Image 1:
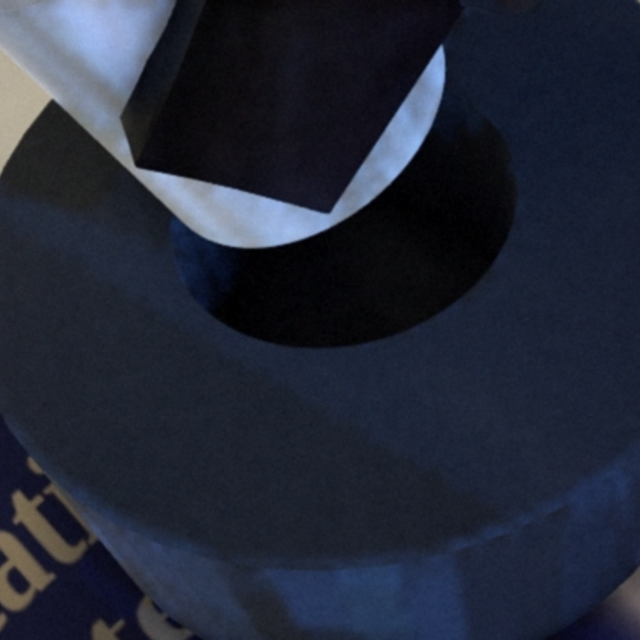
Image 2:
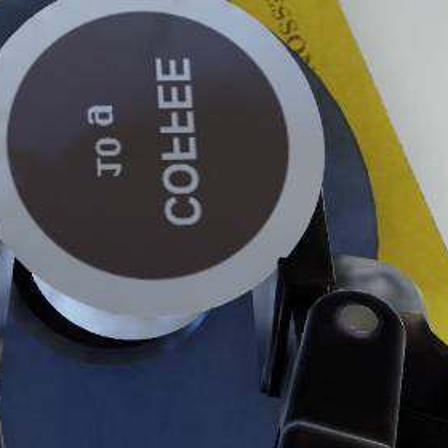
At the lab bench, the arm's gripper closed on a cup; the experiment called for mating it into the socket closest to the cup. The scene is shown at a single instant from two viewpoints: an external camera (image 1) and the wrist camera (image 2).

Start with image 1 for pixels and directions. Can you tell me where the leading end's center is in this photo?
(299, 118)

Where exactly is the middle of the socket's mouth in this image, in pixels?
(338, 201)

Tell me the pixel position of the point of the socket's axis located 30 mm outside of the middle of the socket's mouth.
(296, 10)

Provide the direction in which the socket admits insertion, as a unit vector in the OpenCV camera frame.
[0.20, 0.48, 0.85]

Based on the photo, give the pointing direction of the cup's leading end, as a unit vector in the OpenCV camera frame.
[0.45, 0.40, 0.80]

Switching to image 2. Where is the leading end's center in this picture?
(130, 234)

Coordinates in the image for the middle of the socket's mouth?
(109, 243)

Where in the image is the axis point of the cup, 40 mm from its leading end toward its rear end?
(145, 157)

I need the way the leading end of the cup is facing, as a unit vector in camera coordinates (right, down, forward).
[-0.05, 0.31, 0.95]

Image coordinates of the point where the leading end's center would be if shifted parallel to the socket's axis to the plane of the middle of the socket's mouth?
(130, 234)

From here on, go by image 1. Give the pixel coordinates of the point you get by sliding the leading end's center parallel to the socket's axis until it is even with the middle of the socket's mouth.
(316, 186)

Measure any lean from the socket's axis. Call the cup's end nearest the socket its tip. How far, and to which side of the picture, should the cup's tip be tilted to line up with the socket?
16° to the left

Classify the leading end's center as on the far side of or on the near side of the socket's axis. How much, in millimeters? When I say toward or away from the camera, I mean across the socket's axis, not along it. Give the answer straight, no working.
far side, 3.5 mm

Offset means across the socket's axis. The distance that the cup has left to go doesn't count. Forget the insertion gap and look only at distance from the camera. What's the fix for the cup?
Move it toward the camera.

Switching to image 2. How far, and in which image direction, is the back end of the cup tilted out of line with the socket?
3° to the right

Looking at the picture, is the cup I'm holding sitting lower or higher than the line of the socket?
higher
